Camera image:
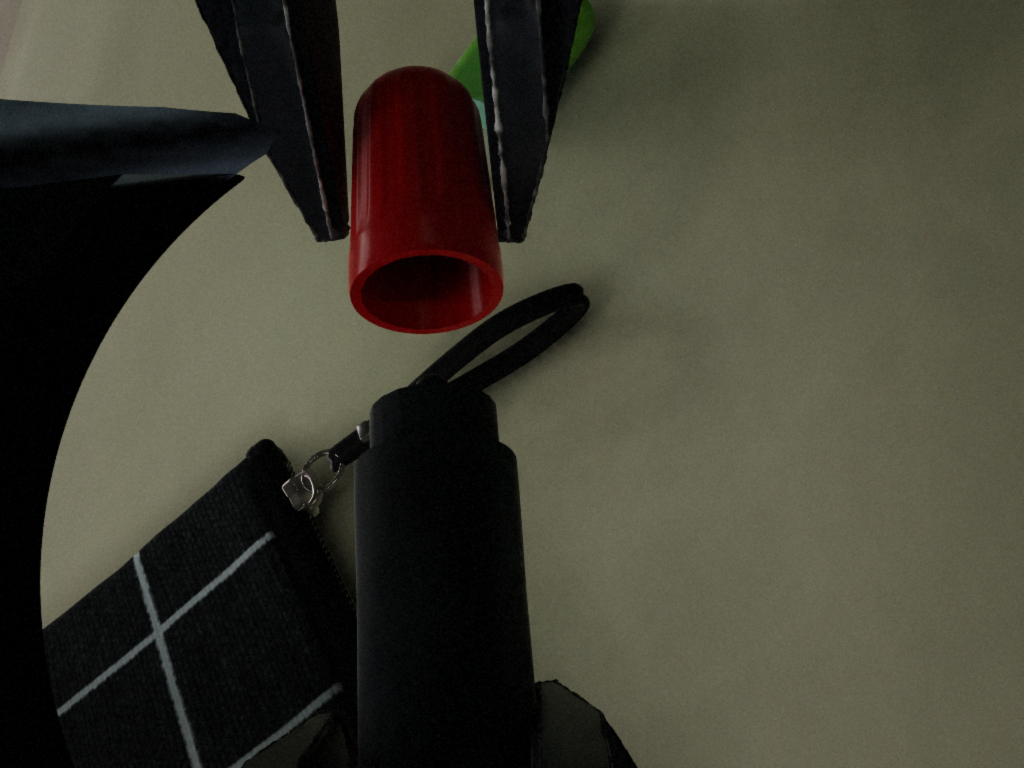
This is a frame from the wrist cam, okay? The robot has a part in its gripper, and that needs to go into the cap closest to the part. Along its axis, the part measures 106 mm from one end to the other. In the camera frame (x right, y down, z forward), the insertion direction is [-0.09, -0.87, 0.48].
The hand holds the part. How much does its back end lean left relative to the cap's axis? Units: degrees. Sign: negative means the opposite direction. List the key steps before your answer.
Leading end at [431, 376]
30 mm back along its center line: [443, 617]
If it were straight, that would be at [445, 616]
The difference has a component of 2.5 px left
At about 9.25 px/mm, that's 2.5 / 9.25 = 0.3 mm
Its back end leans asin(0.3 / 30) = 1° that way, so its leading end points right
Answer: 1

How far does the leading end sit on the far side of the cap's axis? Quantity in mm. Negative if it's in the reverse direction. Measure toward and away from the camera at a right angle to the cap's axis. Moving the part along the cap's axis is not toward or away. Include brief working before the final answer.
Leading end at [431, 376], cap at [427, 294]
Gap along the axis ≈ 11.0 mm
Pushed straight in, it lands at [427, 301]
Its miss has a component of 7.0 px to the far side
Scale that way ≈ 4.4 px/mm
Offset = 7.0 / 4.4 = 1.6 mm
Answer: 1.6

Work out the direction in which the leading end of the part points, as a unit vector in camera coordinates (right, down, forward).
[-0.08, -0.88, 0.48]

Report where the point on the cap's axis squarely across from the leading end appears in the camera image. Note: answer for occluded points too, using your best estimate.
[431, 369]

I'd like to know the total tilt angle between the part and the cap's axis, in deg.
1°
